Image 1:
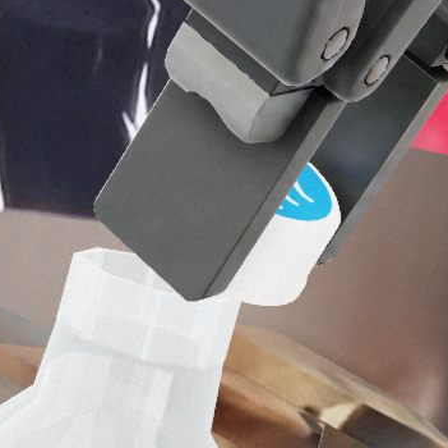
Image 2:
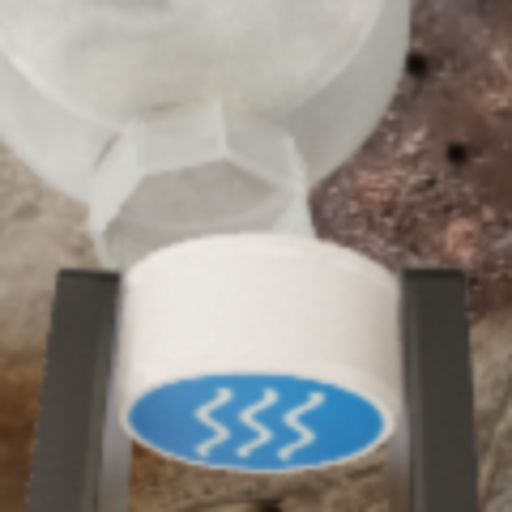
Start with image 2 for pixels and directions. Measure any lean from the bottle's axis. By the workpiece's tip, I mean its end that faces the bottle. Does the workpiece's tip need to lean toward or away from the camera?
It needs to lean away from the camera.

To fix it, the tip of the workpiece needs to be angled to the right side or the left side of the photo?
It needs to be angled to the left side.

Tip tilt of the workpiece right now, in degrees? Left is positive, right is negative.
-8°

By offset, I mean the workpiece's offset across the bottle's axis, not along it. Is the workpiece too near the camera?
No

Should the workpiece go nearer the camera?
Yes

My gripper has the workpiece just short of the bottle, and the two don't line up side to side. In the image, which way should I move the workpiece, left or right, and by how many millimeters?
Left, 5.3 mm

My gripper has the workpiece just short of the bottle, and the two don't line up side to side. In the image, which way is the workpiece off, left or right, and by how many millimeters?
Right, 5.3 mm

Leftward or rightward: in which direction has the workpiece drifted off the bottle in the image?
Rightward
